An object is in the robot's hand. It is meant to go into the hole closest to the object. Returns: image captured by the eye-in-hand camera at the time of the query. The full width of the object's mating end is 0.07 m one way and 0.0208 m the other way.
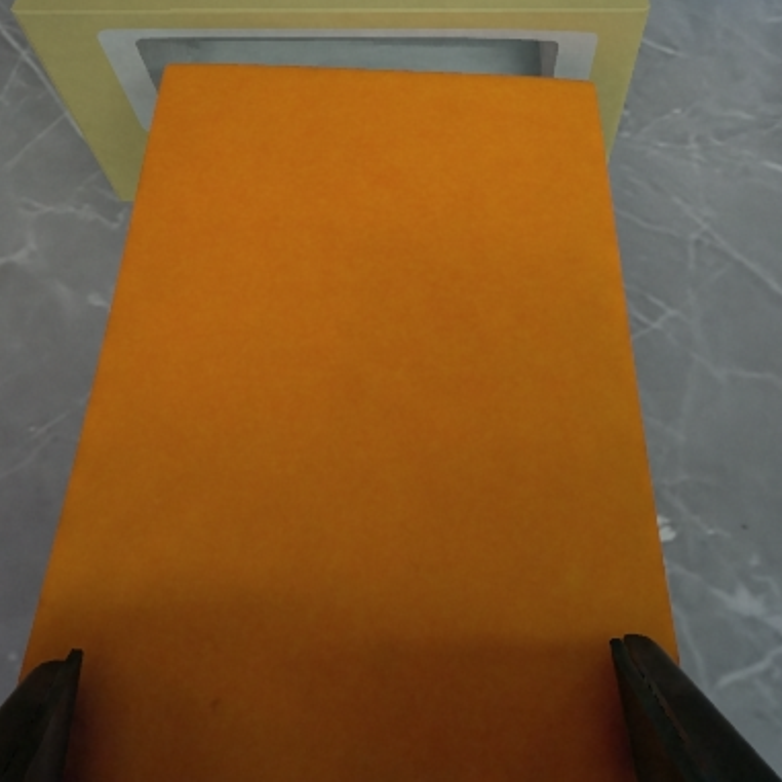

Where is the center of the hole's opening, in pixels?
(348, 84)
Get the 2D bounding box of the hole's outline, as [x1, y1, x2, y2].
[132, 36, 560, 128]
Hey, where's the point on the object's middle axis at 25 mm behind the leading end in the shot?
(375, 226)
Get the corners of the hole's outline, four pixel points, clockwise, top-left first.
(132, 37), (560, 36), (545, 128), (170, 125)
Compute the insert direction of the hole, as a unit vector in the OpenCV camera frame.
[0.06, -0.84, 0.54]
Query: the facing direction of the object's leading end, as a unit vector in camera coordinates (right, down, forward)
[0.02, -0.84, 0.54]
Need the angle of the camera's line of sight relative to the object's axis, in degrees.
47
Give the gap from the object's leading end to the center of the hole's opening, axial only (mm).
5.1
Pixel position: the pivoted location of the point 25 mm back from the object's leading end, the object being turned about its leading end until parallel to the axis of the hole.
(370, 226)
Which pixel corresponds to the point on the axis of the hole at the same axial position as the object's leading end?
(346, 106)
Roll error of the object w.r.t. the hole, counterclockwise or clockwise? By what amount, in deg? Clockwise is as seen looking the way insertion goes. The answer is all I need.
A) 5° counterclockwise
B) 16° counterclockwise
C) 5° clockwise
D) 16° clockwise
C
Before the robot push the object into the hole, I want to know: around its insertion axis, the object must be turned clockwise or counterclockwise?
Counterclockwise
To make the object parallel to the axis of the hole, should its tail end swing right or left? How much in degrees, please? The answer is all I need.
2° left
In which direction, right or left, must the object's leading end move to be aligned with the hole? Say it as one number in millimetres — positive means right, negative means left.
-6.0
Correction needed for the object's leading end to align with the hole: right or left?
left
